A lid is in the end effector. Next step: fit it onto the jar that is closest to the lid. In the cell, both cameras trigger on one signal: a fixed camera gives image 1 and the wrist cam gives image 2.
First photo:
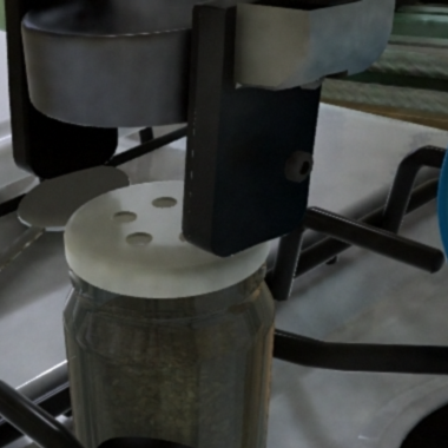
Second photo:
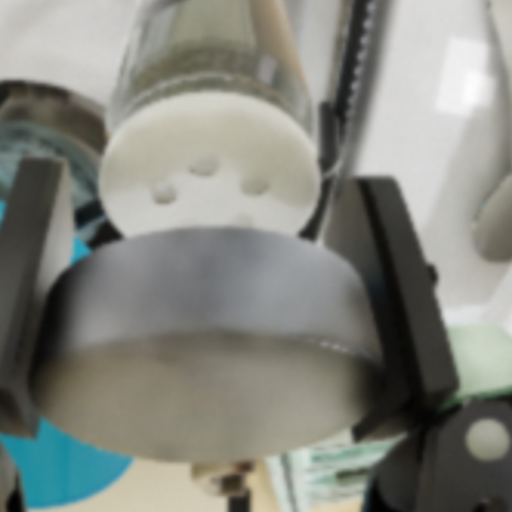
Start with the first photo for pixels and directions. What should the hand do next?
Move the lid 1.2 mm to the right and 1.9 mm away from the viewer. Then push it straight on.
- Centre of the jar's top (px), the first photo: [164, 220]
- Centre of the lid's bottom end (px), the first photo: [154, 84]
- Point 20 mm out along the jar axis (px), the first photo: [162, 120]
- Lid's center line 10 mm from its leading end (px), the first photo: [152, 25]
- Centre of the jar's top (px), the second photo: [209, 200]
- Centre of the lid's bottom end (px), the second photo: [206, 325]
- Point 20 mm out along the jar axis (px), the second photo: [209, 293]
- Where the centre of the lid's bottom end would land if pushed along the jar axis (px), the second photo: [207, 191]
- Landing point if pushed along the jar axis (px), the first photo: [158, 225]

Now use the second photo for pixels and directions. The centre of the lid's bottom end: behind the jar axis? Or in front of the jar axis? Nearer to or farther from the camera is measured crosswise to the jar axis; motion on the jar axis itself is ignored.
In front

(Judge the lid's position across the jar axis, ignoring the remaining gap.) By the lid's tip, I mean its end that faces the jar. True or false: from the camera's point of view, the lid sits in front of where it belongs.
True
